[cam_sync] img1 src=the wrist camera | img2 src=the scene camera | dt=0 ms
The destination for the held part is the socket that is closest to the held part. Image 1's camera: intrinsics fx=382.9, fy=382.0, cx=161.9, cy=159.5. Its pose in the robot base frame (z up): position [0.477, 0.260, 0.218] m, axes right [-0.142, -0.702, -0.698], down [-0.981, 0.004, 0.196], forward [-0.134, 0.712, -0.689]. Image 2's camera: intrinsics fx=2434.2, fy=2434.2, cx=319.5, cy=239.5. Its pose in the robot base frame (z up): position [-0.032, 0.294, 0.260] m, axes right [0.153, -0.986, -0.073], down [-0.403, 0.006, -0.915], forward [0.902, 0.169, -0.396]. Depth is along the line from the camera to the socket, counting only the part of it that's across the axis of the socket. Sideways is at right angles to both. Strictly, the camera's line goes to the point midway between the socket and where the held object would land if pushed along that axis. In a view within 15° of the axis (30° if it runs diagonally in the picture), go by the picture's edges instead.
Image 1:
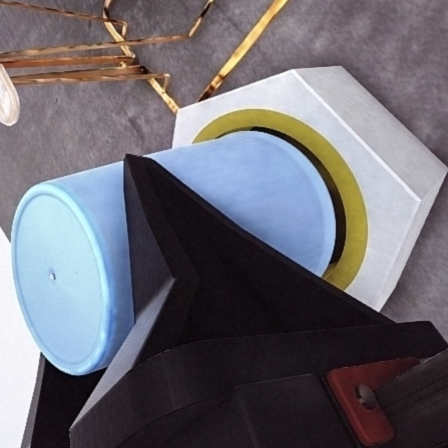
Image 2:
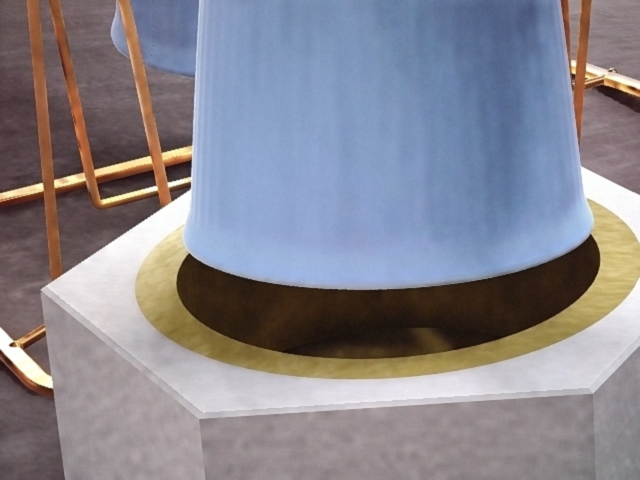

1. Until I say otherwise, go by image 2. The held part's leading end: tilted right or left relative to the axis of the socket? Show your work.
Leading end at (387, 229)
30 mm back along its center line: (382, 85)
If it were straight, that would be at (378, 91)
The difference has a component of 4.2 px right
At about 5.01 px/mm, that's 4.2 / 5.01 = 0.8 mm
Its tail end leans asin(0.8 / 30) = 2° that way, so its leading end points left
So: Left
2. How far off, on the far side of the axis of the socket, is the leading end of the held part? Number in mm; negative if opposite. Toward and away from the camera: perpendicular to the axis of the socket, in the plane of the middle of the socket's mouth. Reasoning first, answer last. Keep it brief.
Image 2: leading end at (387, 229), socket at (387, 264)
Image 1: leading end at (249, 215), socket at (256, 211)
Let g be the gap along the axis, d the offset away from image 2's camera, and s the offset to the right in image 2
s ≈ 0.5 mm
In image 2 it looks 7.1 mm out along the axis: 0.91 g + 0.41 d = 7.1
In image 1 it looks 0.2 mm across the axis (down is positive): -0.94 d + 0.35 s = 0.2
Solving: g = 7.8 mm, d = 0.0 mm
So: 0.0
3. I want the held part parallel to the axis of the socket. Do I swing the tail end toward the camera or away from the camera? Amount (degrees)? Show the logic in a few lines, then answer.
If it were straight, the held part would be seen about 67° from end-on
It's seen about 74° from end-on
Its tail end leans 74 - 67 = 7° away from the camera, so its leading end points toward the camera
So: Toward, 7°
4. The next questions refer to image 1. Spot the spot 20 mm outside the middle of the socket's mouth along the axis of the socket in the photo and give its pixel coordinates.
(234, 223)
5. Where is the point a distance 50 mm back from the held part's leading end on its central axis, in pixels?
(180, 237)
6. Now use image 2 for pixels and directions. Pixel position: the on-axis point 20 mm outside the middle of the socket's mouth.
(381, 174)
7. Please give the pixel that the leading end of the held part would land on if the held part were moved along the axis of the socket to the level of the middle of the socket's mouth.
(390, 264)
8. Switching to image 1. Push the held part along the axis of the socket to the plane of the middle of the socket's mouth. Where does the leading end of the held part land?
(257, 211)
